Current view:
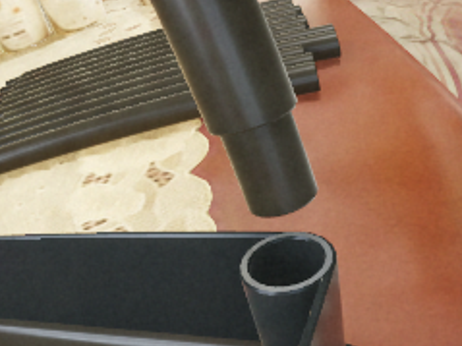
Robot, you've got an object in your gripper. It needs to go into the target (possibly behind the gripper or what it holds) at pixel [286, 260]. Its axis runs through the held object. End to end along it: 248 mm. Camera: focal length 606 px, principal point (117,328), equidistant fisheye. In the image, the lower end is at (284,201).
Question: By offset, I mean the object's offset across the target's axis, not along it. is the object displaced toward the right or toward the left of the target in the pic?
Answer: toward the right
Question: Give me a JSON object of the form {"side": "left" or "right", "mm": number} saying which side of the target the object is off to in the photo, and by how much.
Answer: {"side": "right", "mm": 2.1}
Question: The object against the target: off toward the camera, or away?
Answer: away
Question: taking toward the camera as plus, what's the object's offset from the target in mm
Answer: -8.6 mm
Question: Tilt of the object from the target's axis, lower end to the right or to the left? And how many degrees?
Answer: 6 deg right
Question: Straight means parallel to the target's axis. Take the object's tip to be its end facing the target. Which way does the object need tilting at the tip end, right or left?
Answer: Left
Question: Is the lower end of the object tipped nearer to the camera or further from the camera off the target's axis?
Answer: Nearer
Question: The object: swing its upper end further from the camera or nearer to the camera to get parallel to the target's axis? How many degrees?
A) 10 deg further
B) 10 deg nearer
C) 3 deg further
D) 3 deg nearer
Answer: B
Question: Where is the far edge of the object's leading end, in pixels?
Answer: (281,188)
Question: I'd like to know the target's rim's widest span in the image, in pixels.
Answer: 76
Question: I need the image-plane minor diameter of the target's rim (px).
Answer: 47
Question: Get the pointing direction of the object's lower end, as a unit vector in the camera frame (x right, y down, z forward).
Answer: [0.42, 0.79, 0.45]
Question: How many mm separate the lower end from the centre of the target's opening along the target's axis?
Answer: 7.0 mm
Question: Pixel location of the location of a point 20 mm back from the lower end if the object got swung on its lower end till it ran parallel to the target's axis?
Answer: (260,104)
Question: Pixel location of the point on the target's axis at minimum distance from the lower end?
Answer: (278,229)
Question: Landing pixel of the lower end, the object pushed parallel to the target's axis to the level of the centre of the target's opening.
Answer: (291,231)
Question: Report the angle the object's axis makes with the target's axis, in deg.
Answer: 11
